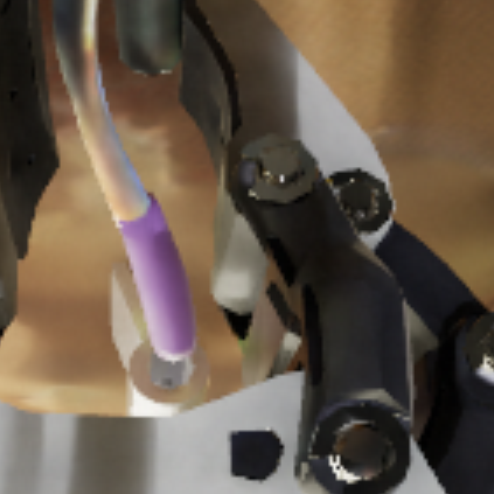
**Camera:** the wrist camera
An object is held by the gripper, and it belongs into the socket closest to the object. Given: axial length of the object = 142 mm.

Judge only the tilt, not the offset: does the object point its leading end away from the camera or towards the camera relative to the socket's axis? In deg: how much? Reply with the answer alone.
3° away
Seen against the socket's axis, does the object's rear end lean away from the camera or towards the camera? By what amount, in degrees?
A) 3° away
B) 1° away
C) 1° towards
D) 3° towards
D
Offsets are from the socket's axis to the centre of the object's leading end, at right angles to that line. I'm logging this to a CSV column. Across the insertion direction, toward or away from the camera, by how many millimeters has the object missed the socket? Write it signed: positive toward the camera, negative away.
2.6
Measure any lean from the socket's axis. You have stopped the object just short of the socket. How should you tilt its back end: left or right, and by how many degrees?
Right, 8°
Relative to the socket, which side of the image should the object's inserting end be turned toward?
Left
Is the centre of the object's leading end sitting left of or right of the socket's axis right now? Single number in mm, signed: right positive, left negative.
0.5
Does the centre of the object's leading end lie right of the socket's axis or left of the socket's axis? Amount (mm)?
0.5 mm right
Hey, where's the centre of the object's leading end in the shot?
(174,341)
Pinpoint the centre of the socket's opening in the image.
(169,367)
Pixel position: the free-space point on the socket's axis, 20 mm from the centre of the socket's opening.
(173,336)
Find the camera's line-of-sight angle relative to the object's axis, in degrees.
28
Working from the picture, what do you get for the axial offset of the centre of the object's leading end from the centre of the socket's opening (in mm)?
21.5
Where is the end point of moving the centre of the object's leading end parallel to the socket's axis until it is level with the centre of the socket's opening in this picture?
(170,375)
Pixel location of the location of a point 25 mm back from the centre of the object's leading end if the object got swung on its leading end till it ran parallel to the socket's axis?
(180,294)
